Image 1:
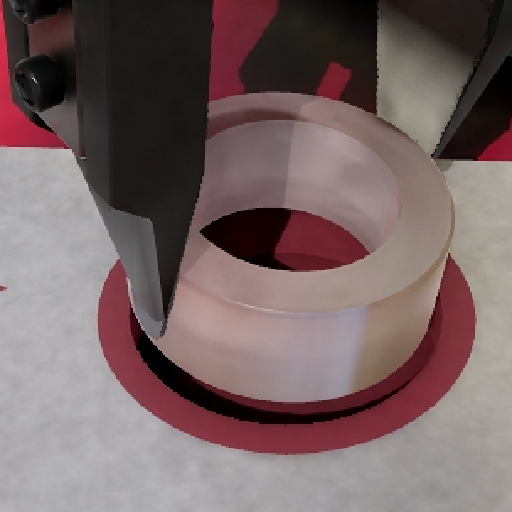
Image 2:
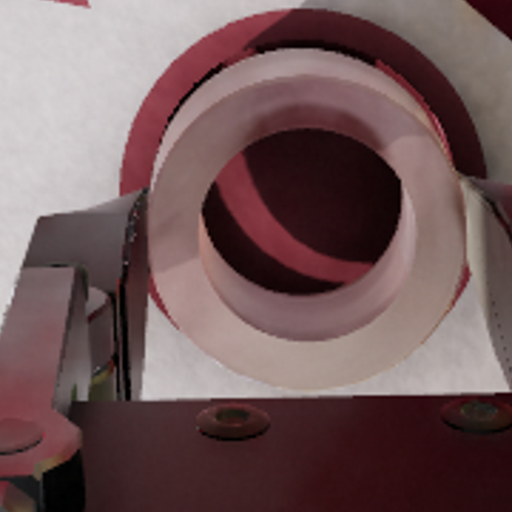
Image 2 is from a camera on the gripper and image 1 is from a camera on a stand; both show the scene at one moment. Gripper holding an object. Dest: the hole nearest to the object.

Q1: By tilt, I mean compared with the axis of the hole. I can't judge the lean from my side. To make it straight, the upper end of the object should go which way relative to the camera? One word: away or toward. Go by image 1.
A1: away
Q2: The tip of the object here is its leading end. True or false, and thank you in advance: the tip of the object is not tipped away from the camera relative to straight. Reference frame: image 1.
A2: False
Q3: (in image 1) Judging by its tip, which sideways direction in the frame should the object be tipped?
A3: Right
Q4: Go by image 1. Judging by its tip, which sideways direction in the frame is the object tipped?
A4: Left
